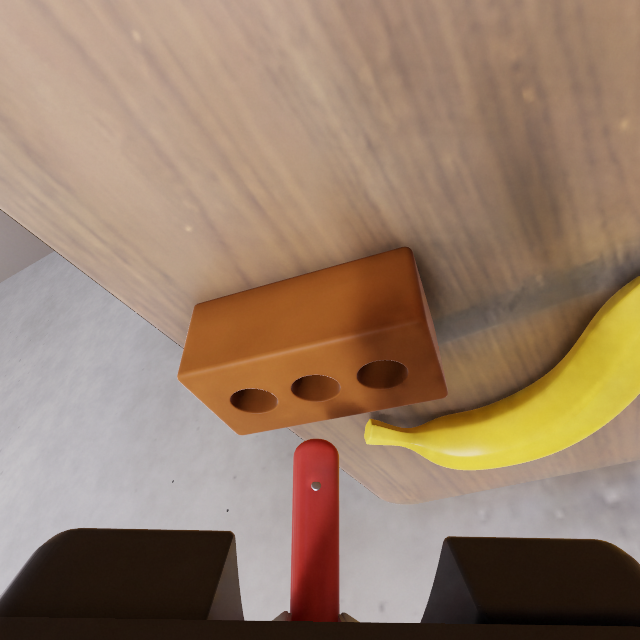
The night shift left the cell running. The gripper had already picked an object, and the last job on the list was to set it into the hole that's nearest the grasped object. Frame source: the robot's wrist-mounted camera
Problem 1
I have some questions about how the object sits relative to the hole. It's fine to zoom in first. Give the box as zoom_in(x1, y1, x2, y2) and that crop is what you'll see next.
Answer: zoom_in(120, 310, 450, 640)
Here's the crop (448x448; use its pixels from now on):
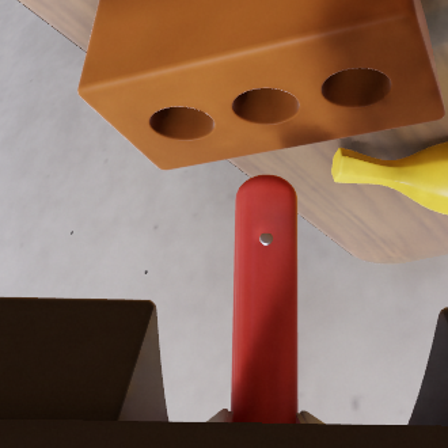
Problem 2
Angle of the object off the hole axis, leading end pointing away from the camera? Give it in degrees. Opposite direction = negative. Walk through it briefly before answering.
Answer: If it were straight, the object would be seen about 64° from end-on
It's seen about 67° from end-on
Its back end leans 67 - 64 = 3° away from the camera, so its leading end points towards the camera
So: -3
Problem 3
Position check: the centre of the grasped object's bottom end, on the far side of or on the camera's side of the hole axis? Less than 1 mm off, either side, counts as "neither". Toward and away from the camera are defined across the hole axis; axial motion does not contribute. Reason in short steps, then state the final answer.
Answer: Leading end at (266, 178), hole at (265, 107)
Gap along the axis ≈ 23.1 mm
Pushed straight in, it lands at (265, 107)
Its miss has a component of 0.0 px away from the camera
Scale that way ≈ 1.8 px/mm
Offset = 0.0 / 1.8 = 0.0 mm
So: neither
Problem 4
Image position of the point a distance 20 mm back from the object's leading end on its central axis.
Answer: (265, 253)
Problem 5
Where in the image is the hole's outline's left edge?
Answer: (232, 107)
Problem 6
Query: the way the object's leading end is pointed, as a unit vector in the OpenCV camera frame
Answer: [0.01, -0.79, 0.61]
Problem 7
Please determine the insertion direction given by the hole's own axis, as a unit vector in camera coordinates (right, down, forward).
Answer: [-0.02, -0.76, 0.65]
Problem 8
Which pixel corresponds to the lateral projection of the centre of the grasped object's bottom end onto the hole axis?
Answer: (266, 178)
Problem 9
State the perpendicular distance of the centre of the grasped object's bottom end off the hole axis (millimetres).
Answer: 0.0
